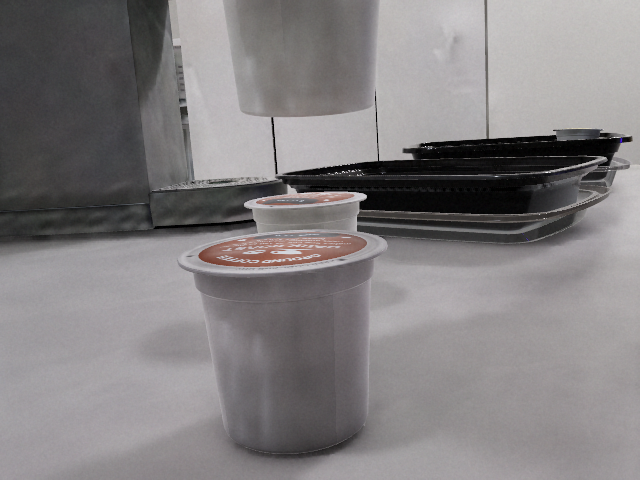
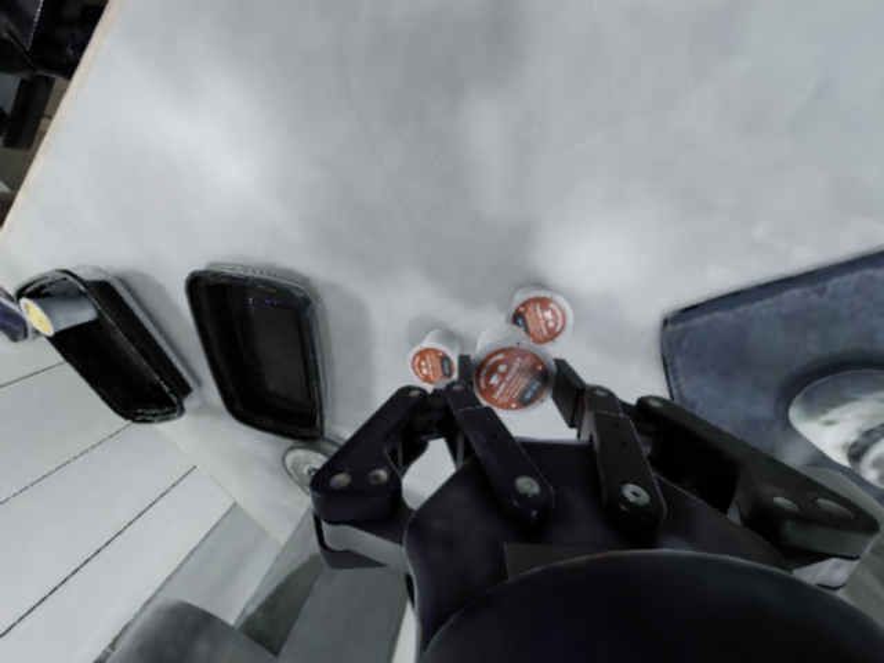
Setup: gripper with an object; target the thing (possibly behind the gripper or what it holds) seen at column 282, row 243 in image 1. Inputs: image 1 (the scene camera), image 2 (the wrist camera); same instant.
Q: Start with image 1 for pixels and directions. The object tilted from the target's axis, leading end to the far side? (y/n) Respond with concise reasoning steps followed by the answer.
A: If it were straight, the object would be seen about 92° from end-on
It's seen about 83° from end-on
Its tail end leans 92 - 83 = 9° to the near side, so its leading end points to the far side
Answer: yes
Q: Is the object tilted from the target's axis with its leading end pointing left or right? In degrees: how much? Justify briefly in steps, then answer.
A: Leading end at [307, 108]
20 mm back along its center line: [303, 31]
If it were straight, that would be at [302, 32]
The difference has a component of 0.9 px right
At about 3.74 px/mm, that's 0.9 / 3.74 = 0.2 mm
Its tail end leans asin(0.2 / 20) = 1° that way, so its leading end points left
Answer: left, 1°
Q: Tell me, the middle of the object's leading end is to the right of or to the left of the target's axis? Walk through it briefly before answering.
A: Leading end at [307, 108], target at [282, 243]
Gap along the axis ≈ 32.6 mm
Pushed straight on, it lands at [315, 225]
Its miss has a component of 33.5 px right
Scale that way ≈ 3.78 px/mm
Offset = 33.5 / 3.78 = 8.9 mm
Answer: right
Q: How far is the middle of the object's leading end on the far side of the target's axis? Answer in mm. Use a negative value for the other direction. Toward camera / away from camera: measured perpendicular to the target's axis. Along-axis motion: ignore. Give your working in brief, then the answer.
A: Image 1: leading end at [307, 108], target at [282, 243]
Image 2: leading end at [503, 347], target at [538, 321]
Let g be the gap along the axis, d the offset away from image 1's camera, and s the offset to the right in image 1
s ≈ 8.9 mm
In image 1 it looks 36.5 mm out along the axis: 0.98 g + 0.18 d - 0.01 s = 36.5
In image 2 it looks -26.5 mm across the axis (right is positive): -0.95 d - 0.32 s = -26.5
Solving: g = 32.8 mm, d = 24.9 mm
Answer: 24.9
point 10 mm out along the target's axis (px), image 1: [279, 202]
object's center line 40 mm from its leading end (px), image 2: [510, 375]
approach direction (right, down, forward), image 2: [0.22, -0.44, 0.87]
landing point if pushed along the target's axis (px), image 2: [504, 327]
